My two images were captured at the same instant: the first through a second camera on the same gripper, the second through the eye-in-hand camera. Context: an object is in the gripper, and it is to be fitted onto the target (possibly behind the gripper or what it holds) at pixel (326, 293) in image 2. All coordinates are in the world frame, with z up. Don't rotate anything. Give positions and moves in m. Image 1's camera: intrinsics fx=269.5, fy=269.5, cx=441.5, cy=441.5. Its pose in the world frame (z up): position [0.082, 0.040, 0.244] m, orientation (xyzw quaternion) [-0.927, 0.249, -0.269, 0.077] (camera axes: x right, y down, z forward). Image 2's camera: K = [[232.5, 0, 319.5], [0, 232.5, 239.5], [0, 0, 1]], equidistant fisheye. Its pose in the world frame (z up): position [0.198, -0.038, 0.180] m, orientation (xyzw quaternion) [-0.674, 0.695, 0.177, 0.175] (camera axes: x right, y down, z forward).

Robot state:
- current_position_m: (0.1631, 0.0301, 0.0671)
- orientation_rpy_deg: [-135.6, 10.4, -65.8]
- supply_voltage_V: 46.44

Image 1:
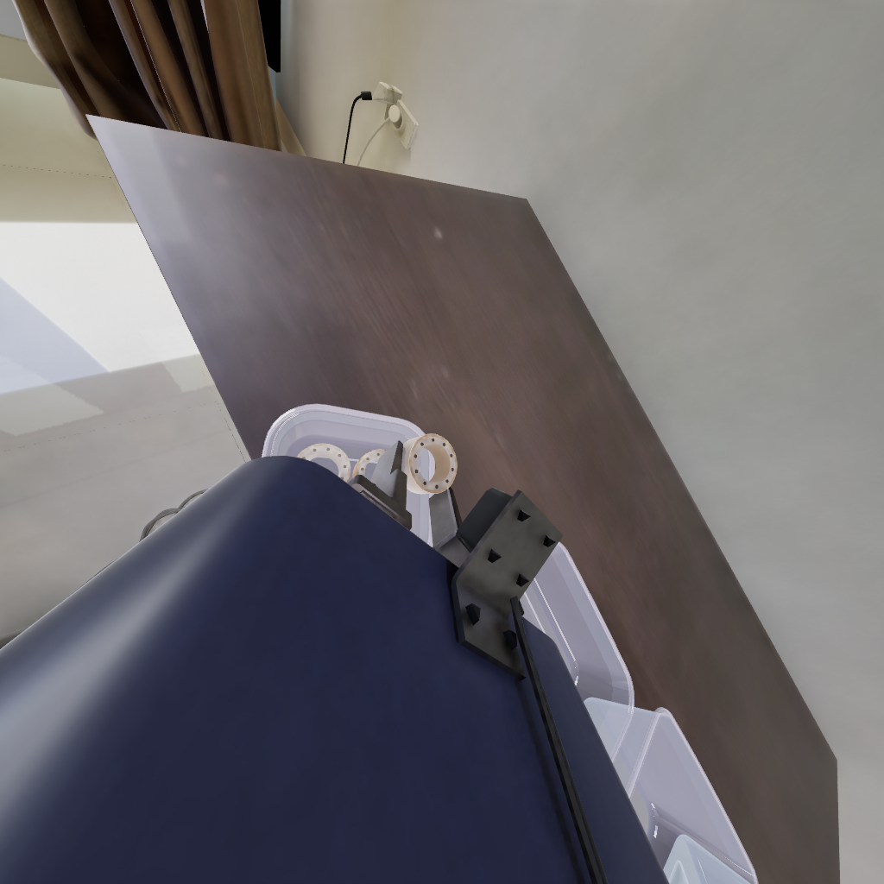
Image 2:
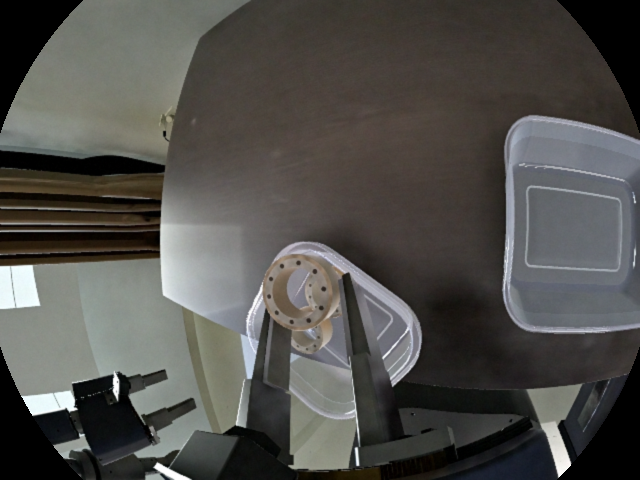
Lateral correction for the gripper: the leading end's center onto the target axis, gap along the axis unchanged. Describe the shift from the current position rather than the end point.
(-0.0131, 0.0108, 0.0000)
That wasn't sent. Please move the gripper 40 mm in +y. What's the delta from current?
(0.0000, 0.0400, 0.0000)
